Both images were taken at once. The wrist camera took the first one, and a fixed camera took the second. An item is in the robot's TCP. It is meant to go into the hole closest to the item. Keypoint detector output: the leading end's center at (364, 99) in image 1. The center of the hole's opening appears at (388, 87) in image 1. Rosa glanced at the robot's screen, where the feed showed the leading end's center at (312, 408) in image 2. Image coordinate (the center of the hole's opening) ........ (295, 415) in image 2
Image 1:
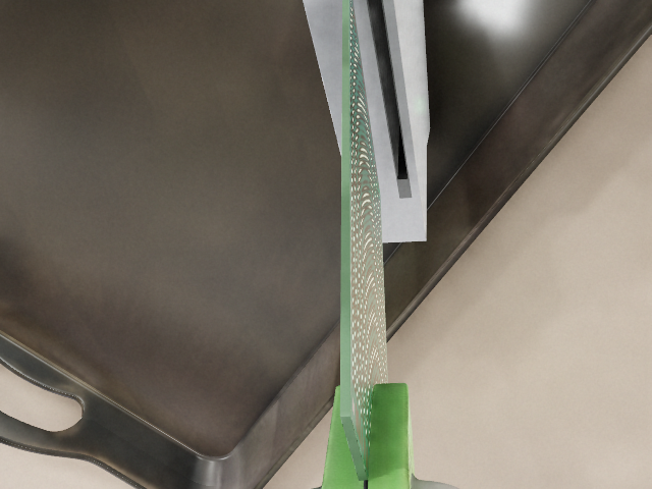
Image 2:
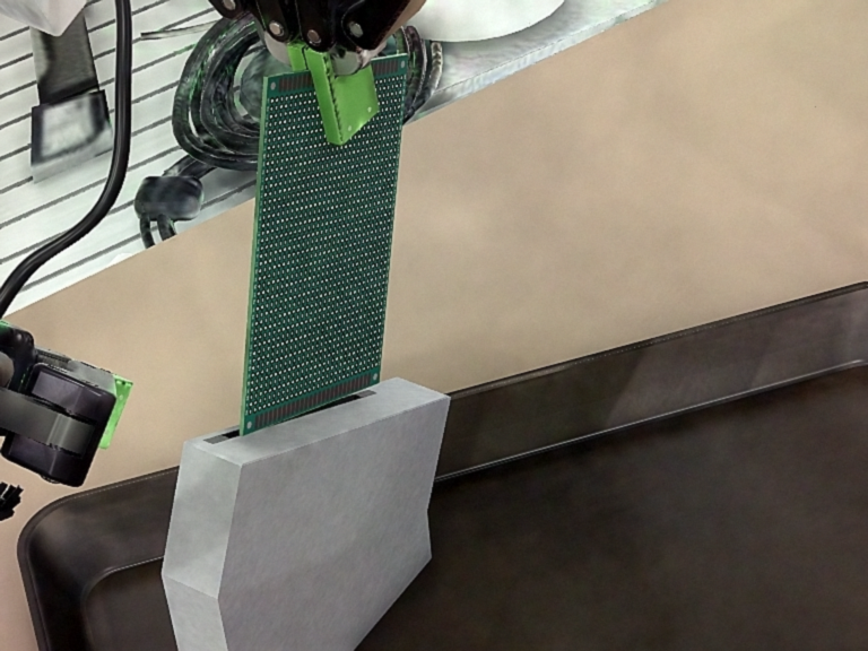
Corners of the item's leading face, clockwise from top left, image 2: (238, 435), (375, 382), (379, 383), (242, 436)
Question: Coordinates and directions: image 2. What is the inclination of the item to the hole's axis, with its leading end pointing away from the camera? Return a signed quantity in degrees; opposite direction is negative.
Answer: 1
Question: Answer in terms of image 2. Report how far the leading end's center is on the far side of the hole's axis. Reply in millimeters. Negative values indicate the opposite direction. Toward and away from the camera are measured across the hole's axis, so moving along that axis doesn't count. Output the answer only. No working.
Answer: -4.1
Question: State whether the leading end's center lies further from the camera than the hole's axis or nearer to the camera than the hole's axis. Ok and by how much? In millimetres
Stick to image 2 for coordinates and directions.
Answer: Nearer, 4.1 mm
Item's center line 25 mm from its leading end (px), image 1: (365, 159)
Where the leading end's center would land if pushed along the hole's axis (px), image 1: (365, 87)
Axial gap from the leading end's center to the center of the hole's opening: 5.0 mm
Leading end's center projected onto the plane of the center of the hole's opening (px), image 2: (309, 421)
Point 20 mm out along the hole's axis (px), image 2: (305, 361)
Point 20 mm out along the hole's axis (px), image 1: (386, 137)
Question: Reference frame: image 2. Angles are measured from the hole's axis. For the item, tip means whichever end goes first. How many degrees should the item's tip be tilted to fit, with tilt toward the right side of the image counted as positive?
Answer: -6°
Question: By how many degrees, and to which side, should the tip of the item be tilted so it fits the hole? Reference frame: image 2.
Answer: 6° to the left
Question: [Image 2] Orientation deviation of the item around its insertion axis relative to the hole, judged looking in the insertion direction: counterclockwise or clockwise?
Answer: clockwise
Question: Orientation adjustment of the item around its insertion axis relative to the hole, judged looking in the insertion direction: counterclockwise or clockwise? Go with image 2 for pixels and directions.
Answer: counterclockwise
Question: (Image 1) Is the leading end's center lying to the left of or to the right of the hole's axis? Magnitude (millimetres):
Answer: Left, 6.7 mm
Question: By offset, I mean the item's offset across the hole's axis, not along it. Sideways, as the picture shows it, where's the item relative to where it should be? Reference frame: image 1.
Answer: Too far left
